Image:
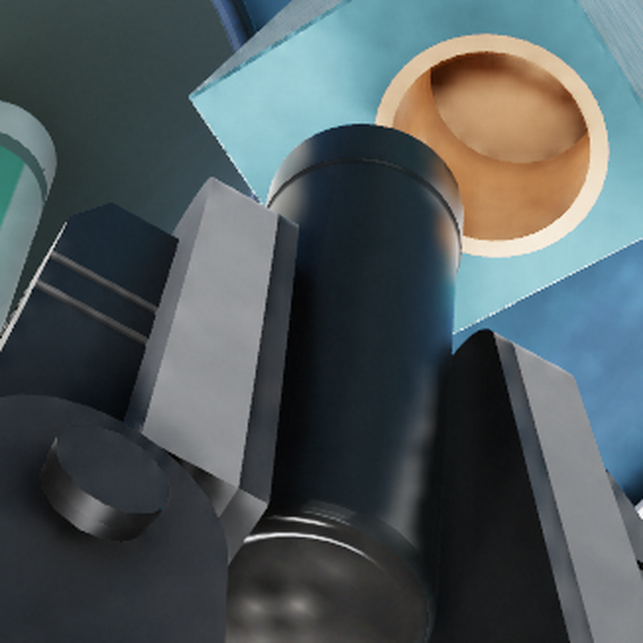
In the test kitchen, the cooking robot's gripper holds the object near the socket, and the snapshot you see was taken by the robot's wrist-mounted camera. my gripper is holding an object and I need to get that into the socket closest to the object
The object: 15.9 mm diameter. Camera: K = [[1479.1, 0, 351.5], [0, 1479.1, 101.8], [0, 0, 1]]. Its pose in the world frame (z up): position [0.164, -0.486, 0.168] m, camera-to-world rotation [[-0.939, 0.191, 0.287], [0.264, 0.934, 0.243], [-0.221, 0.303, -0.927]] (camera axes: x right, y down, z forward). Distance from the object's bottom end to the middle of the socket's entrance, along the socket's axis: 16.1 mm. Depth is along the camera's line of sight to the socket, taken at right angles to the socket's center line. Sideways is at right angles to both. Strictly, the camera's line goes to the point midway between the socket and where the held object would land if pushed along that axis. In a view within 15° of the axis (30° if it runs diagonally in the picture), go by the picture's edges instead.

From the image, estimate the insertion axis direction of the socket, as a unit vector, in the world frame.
[0.00, 0.00, -1.00]
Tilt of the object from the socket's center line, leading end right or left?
left
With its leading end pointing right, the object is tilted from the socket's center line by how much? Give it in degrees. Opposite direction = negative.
-10
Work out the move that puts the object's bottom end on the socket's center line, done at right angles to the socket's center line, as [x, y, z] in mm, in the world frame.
[-7.7, 2.0, 0.0]
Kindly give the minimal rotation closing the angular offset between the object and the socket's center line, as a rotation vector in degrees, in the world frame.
[10, 5, 0]
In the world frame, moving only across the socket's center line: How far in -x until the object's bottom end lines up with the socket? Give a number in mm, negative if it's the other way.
7.7
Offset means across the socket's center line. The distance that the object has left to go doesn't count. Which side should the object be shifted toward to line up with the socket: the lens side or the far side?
the lens side
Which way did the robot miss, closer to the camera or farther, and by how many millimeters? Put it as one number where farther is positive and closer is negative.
+3.3 mm
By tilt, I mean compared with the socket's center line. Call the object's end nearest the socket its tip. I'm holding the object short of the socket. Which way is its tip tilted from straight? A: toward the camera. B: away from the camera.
A
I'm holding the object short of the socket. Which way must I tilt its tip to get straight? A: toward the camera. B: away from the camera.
B
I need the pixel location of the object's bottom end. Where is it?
x=365, y=208
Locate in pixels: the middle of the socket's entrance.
x=489, y=148
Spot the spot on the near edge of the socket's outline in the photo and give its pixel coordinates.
x=532, y=62
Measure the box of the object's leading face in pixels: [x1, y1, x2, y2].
[269, 122, 462, 289]
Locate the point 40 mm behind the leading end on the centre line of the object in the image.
x=310, y=560
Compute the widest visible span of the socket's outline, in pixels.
202 px
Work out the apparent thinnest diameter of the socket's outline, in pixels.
186 px
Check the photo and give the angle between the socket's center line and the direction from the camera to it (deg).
21 degrees
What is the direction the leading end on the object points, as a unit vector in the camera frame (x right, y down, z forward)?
[0.09, -0.45, 0.89]
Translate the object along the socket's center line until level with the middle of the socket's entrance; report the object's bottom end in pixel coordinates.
x=403, y=143
